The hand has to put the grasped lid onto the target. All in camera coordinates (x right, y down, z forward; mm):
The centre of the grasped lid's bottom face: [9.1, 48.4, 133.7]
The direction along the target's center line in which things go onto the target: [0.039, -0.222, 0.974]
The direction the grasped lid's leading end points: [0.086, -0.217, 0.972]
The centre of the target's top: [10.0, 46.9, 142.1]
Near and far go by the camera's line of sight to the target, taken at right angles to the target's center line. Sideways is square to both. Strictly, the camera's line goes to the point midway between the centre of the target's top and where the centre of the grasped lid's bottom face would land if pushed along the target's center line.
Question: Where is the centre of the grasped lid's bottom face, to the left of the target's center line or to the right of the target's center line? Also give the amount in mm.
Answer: left, 1 mm
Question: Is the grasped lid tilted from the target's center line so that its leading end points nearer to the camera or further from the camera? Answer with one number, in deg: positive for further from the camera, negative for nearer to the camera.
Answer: 0
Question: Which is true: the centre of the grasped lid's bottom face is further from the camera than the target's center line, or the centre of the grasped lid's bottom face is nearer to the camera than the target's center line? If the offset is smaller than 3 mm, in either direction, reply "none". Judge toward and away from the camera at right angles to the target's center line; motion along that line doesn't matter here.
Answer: none
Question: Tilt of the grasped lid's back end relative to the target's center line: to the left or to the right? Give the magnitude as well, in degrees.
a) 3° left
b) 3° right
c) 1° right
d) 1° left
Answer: a
